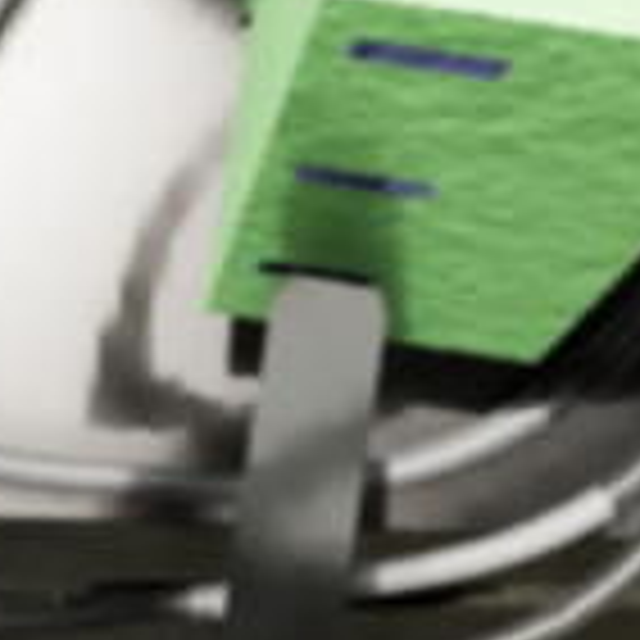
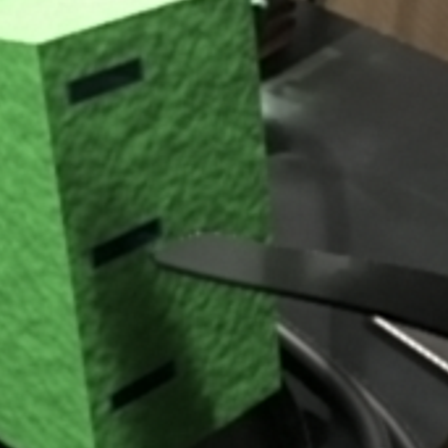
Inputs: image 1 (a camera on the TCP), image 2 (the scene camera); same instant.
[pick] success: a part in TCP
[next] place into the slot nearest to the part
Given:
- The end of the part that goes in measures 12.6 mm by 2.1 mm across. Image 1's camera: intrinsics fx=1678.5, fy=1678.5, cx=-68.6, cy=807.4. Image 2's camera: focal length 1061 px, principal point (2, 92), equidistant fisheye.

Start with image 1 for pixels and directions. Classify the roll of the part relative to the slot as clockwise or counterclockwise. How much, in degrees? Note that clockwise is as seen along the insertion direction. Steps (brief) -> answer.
Across its leading end, its midline runs from (284, 272) to (385, 291)
Matched to the slot, that would run from (283, 273) to (385, 291)
So it's rolled about 2° clockwise
Final answer: 2° clockwise

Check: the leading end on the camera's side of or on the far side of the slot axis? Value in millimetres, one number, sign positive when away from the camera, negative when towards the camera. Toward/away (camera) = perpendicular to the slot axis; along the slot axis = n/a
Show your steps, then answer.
Image 1: leading end at (334, 282), slot at (364, 182)
Image 2: leading end at (174, 245), slot at (127, 242)
Let g be the gap along the axis, d the offset away from image 1's camera, and s the offset to the right in image 1
s ≈ -1.5 mm
In image 1 it looks 10.5 mm out along the axis: 0.9 g + 0.44 d = 10.5
In image 2 it looks -1.8 mm across the axis (down is positive): 0.73 d - 0.69 s = -1.8
Solving: g = 13.6 mm, d = -3.9 mm
Final answer: -3.9

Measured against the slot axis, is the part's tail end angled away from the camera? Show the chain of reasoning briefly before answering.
Leading end at (334, 282)
30 mm back along its center line: (291, 543)
If it were straight, that would be at (292, 548)
The difference has a component of 3.6 px towards the camera
At about 2.35 px/mm, that's 3.6 / 2.35 = 1.5 mm
Its tail end leans asin(1.5 / 30) = 3° that way, so its leading end points away from the camera
Final answer: no
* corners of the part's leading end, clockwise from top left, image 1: (285, 270), (386, 289), (383, 294), (282, 275)
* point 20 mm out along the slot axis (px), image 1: (337, 353)
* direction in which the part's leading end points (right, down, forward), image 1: [0.18, -0.98, 0.12]
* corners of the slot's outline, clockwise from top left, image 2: (92, 248), (157, 217), (159, 237), (95, 268)
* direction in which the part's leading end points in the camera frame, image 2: [-0.56, -0.08, 0.83]
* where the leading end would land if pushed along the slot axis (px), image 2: (114, 225)
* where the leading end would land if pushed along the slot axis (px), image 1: (353, 164)

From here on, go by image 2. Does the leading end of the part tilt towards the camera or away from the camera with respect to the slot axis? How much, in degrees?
2° away

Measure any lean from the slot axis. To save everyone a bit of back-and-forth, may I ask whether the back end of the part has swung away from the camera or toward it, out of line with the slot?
Toward
